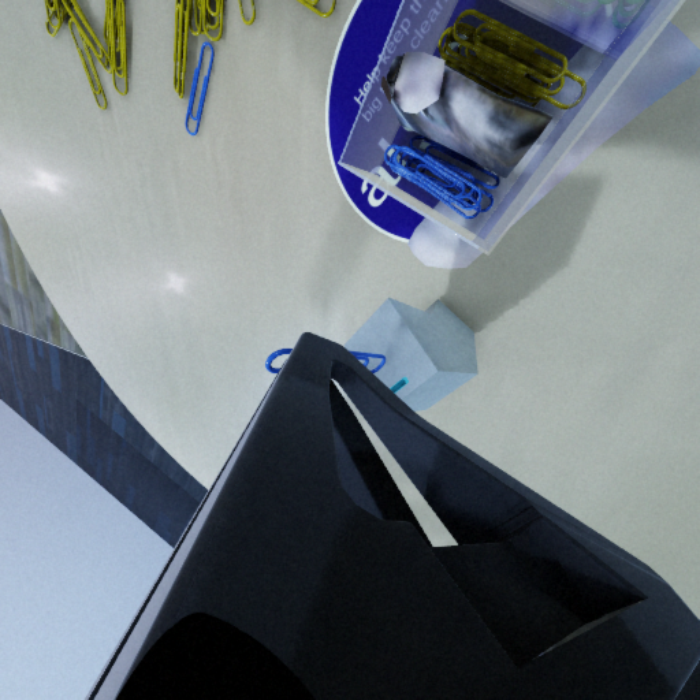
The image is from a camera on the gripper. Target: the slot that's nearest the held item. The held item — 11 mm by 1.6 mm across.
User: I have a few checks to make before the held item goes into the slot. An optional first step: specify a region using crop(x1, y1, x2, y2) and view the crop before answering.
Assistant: crop(320, 310, 460, 450)
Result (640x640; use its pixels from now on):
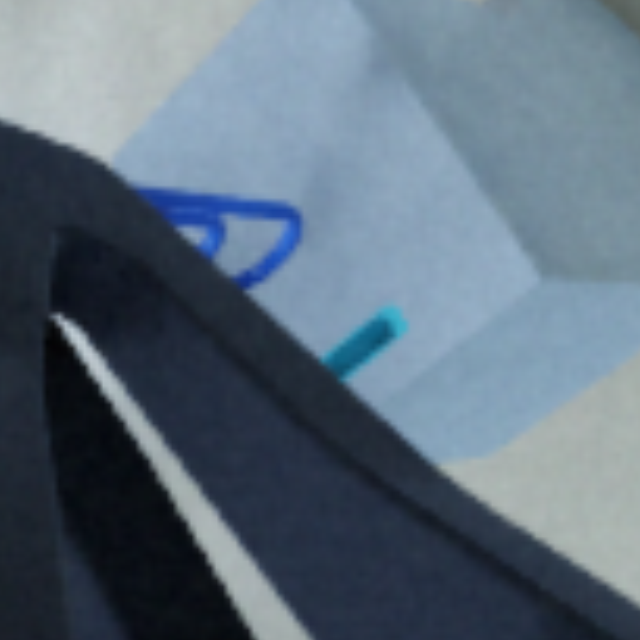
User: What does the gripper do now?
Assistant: Roll the held item 7.4 deg clockwise, as seen from its back end. Shift the held item 9.1 mm toward the bottom of the picture and 4.3 mm nearer to the camera. Then push it straight in.
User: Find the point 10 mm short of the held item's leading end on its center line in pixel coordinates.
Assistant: [212, 248]
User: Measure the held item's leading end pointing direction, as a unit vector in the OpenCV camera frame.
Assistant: [0.68, 0.08, 0.73]
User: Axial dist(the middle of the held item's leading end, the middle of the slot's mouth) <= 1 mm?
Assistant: No
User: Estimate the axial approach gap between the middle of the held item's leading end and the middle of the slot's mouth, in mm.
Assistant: 2.6
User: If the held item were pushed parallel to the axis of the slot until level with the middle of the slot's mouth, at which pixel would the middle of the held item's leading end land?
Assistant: [303, 254]
